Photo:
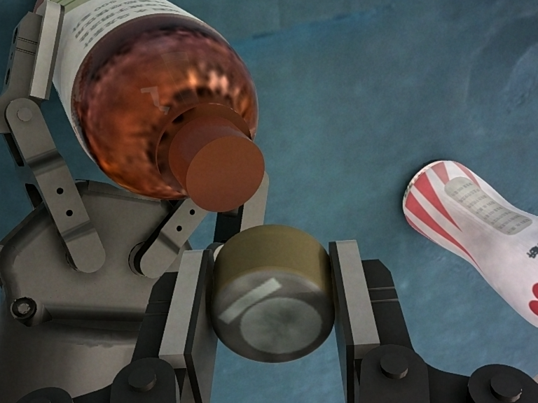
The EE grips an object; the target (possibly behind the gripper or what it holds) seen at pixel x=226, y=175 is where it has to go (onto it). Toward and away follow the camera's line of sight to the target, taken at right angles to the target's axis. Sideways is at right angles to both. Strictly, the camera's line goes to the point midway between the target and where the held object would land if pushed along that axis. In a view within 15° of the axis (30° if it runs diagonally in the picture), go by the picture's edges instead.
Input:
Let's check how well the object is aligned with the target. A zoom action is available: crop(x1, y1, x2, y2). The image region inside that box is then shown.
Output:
crop(110, 70, 430, 390)
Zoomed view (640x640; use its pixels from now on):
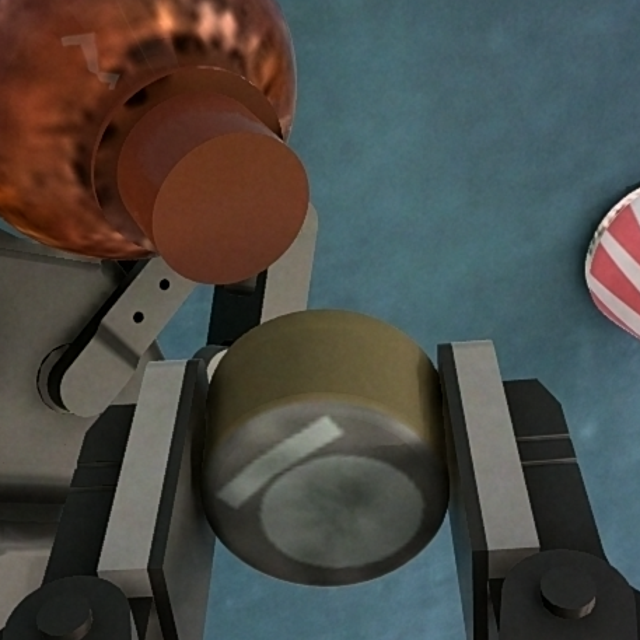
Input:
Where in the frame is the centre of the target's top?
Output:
(233,210)
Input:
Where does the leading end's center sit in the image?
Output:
(325,407)
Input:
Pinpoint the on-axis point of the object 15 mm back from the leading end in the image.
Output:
(324,485)
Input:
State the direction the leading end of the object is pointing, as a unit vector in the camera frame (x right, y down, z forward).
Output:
[0.02, -0.50, 0.86]
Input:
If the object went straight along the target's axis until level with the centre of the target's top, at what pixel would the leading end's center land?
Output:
(226,280)
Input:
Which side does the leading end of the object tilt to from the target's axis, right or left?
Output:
Right
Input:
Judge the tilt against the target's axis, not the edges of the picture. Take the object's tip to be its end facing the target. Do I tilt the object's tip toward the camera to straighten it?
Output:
Yes.
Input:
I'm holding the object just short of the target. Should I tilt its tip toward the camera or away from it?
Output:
Toward the camera.
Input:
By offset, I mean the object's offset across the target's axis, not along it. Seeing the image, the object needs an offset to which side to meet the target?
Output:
The right
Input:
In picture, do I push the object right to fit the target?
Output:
Yes
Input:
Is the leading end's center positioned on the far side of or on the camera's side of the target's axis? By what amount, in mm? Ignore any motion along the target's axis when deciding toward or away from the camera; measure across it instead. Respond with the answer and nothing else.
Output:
Far side, 9.3 mm
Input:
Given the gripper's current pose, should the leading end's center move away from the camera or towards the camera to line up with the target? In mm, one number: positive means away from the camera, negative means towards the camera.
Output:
-9.3
